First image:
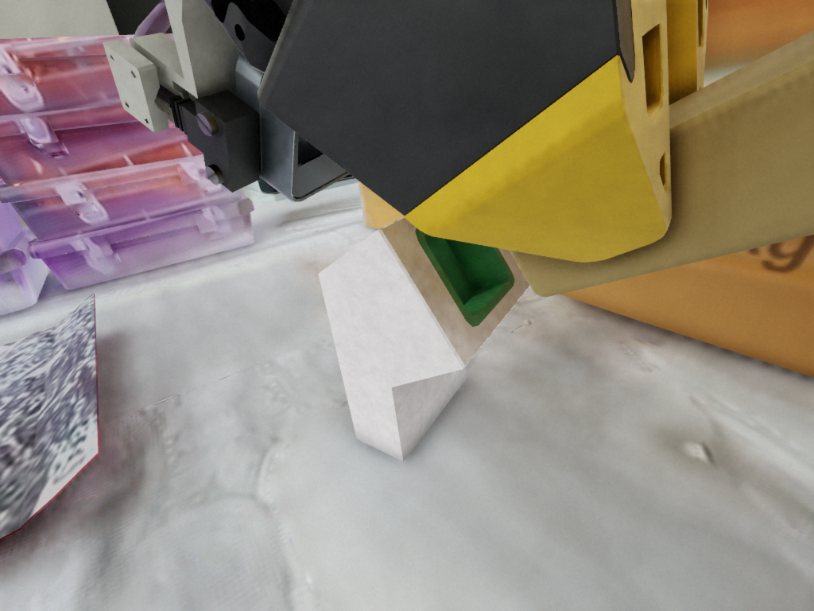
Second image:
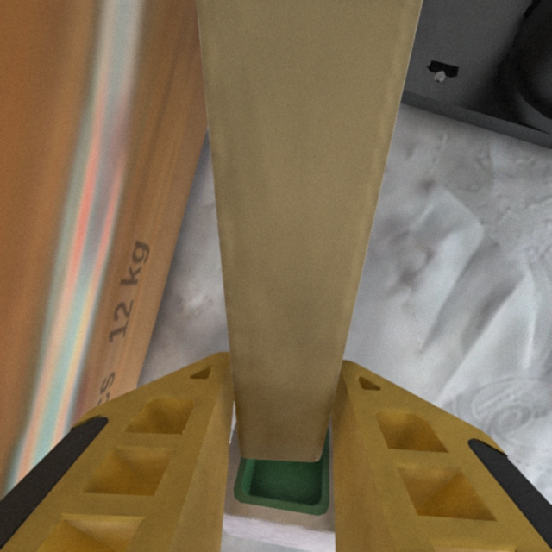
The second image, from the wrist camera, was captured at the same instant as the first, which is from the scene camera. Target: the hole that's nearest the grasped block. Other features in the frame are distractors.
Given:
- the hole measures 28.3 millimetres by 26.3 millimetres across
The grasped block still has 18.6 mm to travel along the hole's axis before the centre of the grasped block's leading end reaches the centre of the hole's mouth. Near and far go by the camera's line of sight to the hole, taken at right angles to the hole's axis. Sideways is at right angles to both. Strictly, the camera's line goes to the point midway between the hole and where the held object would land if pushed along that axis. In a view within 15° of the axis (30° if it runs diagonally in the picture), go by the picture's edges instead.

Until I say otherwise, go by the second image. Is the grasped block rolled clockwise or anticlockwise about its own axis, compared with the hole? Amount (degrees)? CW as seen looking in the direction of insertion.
7° anticlockwise
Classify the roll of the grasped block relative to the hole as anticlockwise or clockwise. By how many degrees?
7° anticlockwise
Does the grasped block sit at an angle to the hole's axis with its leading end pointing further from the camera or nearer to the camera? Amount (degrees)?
1° nearer
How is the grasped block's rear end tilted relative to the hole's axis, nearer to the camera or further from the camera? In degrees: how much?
1° further
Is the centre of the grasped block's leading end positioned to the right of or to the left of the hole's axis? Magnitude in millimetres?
1 mm right
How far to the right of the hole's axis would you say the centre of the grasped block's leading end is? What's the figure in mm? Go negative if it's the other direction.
1
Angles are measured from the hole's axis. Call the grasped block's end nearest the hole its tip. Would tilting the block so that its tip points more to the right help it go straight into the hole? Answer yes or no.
yes
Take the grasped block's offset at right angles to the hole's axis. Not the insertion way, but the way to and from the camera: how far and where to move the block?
2 mm closer to the camera
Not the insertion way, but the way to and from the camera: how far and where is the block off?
2 mm too far from the camera
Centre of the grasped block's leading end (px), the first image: [531, 237]
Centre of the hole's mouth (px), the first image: [470, 258]
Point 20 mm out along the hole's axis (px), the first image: [531, 227]
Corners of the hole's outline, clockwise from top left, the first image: [421, 234], [469, 205], [510, 278], [472, 319]
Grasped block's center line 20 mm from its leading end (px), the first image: [611, 207]
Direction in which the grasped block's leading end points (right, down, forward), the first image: [-0.61, 0.19, 0.77]
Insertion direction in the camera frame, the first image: [-0.65, 0.31, 0.69]
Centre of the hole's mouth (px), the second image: [284, 456]
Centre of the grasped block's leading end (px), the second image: [280, 425]
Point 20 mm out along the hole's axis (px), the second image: [279, 430]
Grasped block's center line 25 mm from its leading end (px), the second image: [283, 378]
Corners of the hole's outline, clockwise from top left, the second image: [256, 418], [322, 425], [321, 507], [239, 493]
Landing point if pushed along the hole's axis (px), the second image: [285, 450]
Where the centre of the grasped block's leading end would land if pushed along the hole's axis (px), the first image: [474, 265]
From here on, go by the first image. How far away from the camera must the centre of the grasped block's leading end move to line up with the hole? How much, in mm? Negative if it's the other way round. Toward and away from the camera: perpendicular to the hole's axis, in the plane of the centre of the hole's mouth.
0
